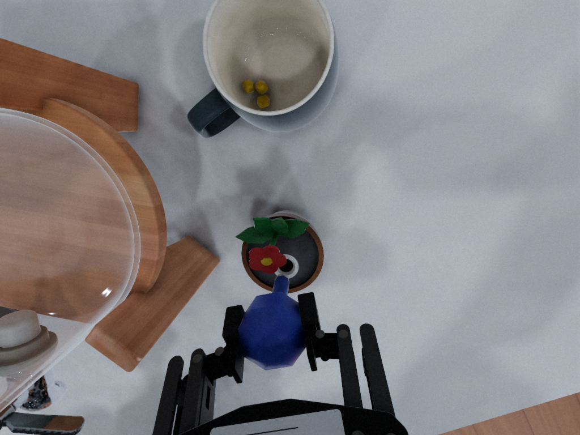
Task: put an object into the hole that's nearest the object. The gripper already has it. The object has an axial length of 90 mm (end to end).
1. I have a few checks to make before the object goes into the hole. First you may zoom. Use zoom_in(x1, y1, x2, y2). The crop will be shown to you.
zoom_in(250, 220, 350, 320)
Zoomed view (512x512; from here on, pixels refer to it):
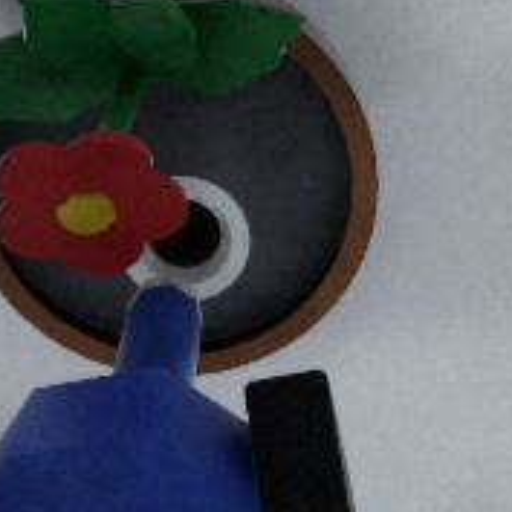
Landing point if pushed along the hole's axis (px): [181, 238]
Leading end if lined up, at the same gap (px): [168, 302]
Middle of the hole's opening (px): [182, 239]
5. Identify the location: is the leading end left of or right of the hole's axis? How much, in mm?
0.2 mm left
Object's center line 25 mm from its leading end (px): [155, 368]
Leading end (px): [167, 302]
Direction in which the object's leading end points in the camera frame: [0.04, -0.14, 0.99]
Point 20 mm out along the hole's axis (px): [170, 293]
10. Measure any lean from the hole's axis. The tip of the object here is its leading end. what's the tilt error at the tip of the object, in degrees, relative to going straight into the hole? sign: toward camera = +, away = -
-7°
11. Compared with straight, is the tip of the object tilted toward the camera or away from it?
The tip is tilted 7° away from the camera.
